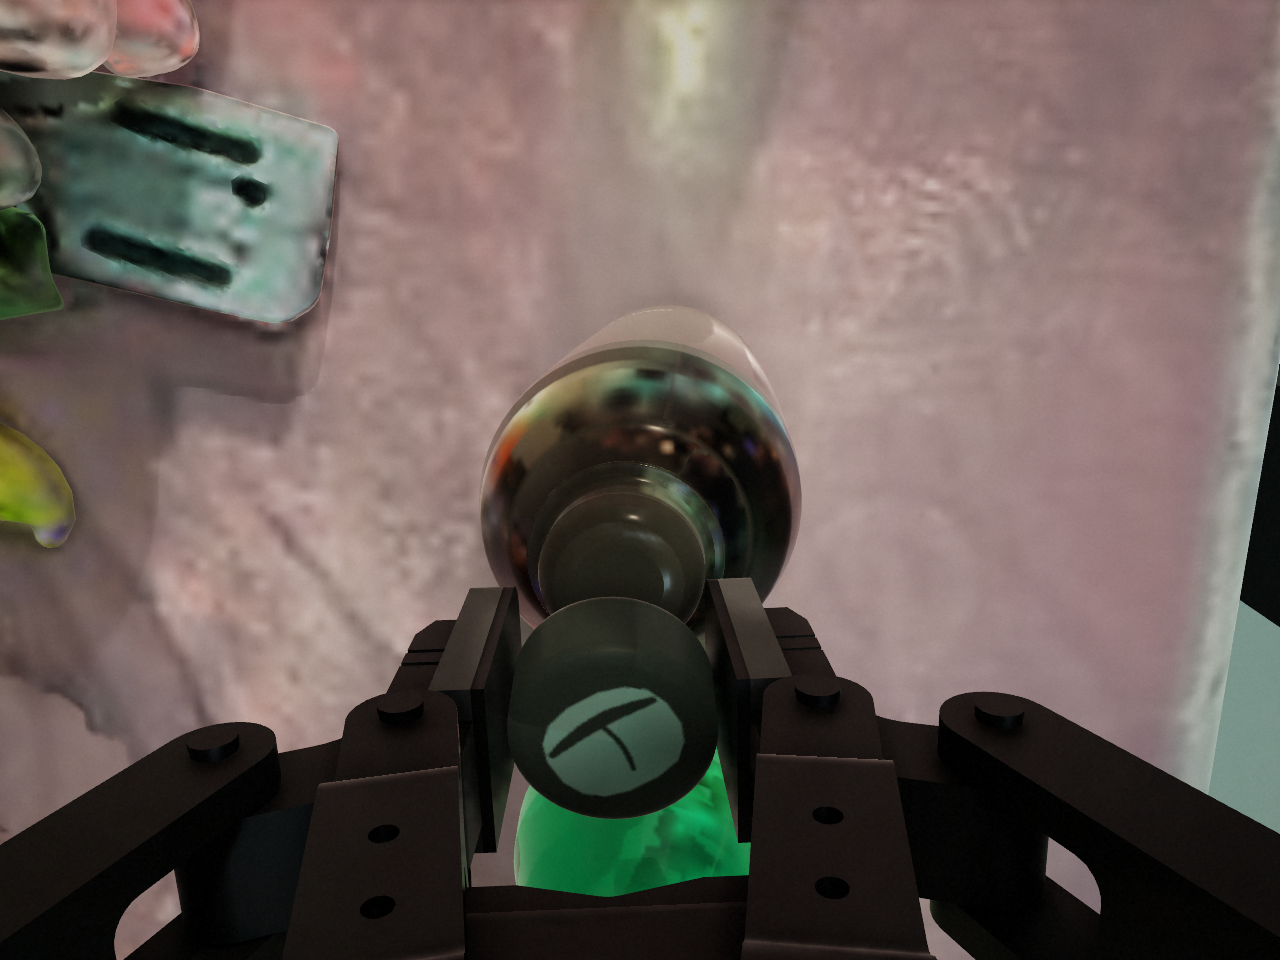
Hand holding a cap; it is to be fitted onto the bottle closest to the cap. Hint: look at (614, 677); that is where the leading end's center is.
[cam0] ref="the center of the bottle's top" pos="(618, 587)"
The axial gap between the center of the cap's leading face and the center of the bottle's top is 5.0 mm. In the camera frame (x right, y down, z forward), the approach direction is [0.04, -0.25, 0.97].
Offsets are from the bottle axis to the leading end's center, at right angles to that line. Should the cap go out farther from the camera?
No

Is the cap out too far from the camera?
Yes

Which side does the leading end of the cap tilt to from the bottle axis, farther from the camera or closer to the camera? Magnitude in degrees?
Closer, 8.1 degrees

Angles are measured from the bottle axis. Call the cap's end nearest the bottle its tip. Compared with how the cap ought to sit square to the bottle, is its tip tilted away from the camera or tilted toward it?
Toward it

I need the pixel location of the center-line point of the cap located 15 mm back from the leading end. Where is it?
(615, 741)

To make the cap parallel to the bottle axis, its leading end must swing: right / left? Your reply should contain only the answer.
Right

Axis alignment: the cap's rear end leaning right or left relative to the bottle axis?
Right

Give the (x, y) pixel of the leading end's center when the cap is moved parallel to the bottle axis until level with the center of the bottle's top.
(616, 663)

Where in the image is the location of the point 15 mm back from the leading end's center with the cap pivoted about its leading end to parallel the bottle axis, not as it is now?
(606, 726)
